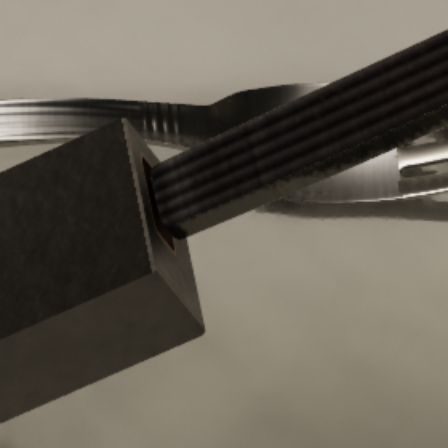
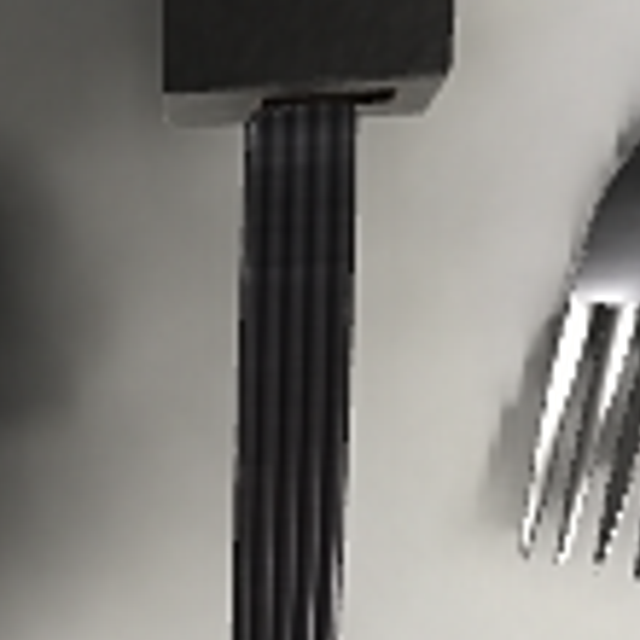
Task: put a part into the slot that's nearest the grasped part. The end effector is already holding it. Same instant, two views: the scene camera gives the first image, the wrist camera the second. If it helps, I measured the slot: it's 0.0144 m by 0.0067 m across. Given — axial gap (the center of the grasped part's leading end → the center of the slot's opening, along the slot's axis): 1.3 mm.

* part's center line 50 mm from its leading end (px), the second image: (285, 579)
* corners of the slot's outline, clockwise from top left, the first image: (140, 153), (161, 179), (176, 254), (155, 228)
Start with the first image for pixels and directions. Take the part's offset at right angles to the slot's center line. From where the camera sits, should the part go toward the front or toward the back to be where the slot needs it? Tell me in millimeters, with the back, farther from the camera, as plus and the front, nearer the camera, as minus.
+4.0 mm
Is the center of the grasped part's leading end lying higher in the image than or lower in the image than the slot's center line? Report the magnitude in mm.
lower, 0.4 mm
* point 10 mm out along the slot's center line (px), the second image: (324, 200)
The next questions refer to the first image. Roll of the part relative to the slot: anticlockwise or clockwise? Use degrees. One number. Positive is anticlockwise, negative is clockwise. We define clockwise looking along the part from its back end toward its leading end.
3
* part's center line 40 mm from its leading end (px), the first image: (414, 92)
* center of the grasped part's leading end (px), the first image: (161, 205)
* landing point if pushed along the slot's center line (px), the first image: (153, 209)
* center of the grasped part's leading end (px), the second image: (301, 109)
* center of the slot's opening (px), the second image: (327, 100)
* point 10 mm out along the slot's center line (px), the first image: (220, 176)
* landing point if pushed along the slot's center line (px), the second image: (302, 95)
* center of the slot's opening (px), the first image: (158, 203)
